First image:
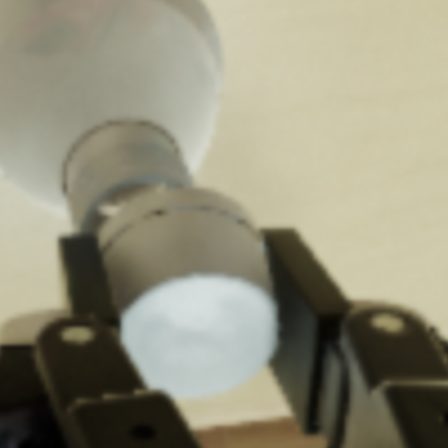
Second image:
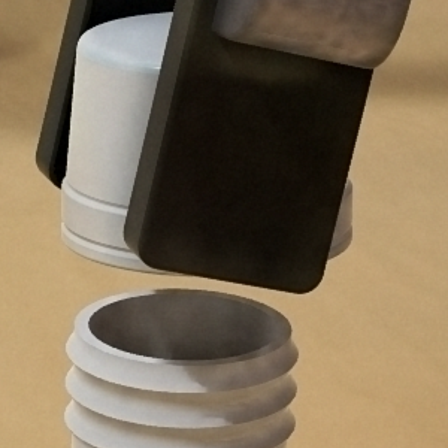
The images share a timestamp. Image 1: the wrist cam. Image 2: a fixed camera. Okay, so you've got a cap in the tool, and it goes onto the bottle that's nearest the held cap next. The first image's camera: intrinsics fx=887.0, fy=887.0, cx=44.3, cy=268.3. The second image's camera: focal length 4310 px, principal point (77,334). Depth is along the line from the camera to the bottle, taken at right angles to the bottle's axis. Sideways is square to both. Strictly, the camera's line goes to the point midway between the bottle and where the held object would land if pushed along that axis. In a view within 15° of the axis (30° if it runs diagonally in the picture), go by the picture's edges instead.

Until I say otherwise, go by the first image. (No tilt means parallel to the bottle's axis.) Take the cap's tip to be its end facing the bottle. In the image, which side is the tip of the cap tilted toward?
Right
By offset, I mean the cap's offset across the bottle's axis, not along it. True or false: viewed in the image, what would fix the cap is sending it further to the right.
False
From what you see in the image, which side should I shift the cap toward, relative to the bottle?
The left
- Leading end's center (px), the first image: (174,258)
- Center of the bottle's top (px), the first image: (141,229)
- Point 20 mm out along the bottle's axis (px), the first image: (163,292)
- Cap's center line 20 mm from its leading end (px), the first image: (192,328)
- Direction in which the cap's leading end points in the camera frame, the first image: [-0.04, -0.62, 0.78]
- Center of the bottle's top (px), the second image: (182,326)
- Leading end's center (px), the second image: (206,239)
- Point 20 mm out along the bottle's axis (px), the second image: (188,160)
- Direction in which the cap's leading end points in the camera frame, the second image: [0.00, 0.96, 0.28]
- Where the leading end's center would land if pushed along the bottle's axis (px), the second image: (203,337)
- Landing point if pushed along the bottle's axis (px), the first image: (161,222)
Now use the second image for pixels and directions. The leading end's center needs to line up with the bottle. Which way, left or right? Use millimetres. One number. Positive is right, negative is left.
-2.4
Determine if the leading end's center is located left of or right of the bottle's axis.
Right
